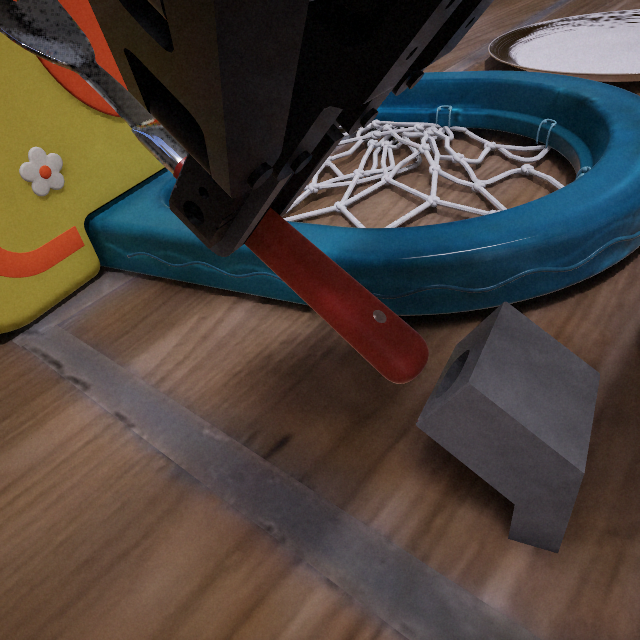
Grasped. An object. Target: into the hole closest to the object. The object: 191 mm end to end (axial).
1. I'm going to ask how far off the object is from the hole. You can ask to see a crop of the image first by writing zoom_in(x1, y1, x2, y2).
zoom_in(240, 230, 510, 500)
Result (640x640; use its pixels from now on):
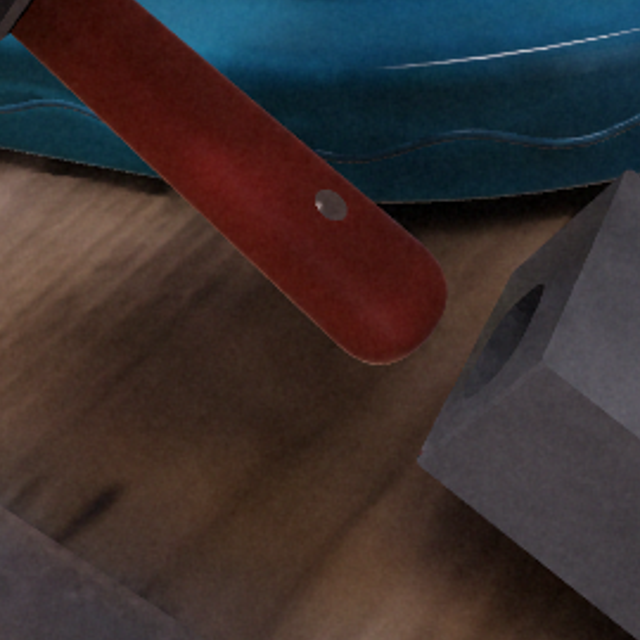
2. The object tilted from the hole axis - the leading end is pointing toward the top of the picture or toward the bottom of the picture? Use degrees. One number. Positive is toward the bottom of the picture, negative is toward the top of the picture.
4
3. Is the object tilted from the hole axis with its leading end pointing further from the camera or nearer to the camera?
further
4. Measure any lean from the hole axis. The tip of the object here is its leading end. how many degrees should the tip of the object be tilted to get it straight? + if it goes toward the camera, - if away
+2°
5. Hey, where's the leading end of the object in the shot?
[427, 335]
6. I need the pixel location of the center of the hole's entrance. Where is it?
[503, 340]
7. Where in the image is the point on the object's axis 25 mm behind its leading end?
[268, 190]
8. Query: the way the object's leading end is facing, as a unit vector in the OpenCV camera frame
[0.74, 0.68, -0.02]
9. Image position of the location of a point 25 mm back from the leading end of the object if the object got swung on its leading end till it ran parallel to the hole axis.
[258, 202]
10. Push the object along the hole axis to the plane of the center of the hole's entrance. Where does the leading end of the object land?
[474, 372]
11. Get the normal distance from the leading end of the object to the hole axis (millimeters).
5.1
